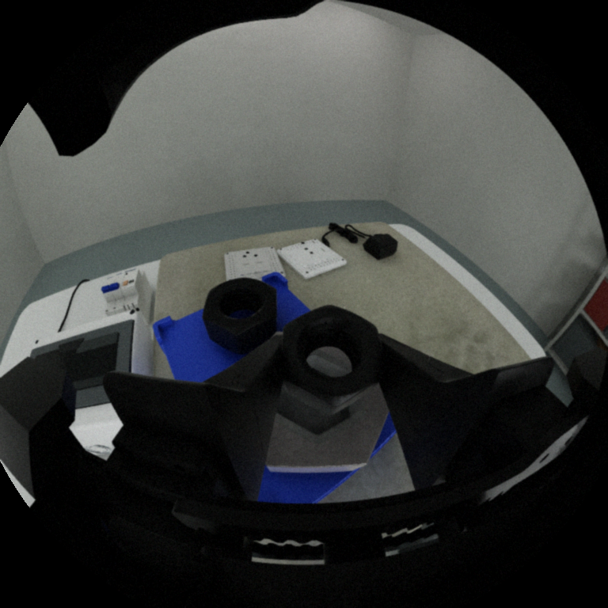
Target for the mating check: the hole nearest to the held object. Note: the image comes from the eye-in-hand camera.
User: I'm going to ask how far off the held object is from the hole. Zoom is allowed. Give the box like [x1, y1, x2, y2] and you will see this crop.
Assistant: [260, 280, 460, 480]
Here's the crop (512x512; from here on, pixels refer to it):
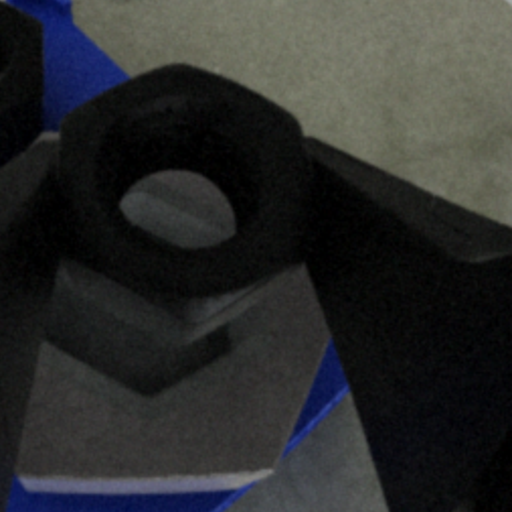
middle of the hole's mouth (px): (143,286)
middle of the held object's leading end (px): (173,231)
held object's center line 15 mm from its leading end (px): (181,202)
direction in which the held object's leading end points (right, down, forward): [0.00, 0.58, 0.81]
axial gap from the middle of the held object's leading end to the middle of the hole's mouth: 1.9 cm
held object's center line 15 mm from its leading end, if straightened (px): (186,189)

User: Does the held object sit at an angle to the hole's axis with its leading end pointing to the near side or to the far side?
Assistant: far side

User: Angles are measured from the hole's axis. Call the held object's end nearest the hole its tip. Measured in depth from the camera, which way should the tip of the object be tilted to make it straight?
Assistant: Toward the camera

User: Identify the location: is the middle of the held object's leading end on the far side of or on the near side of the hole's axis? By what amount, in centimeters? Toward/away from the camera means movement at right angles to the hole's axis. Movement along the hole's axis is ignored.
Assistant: 0.4 cm to the far side

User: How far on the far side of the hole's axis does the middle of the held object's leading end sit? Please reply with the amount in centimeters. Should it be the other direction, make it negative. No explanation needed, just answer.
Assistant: 0.4
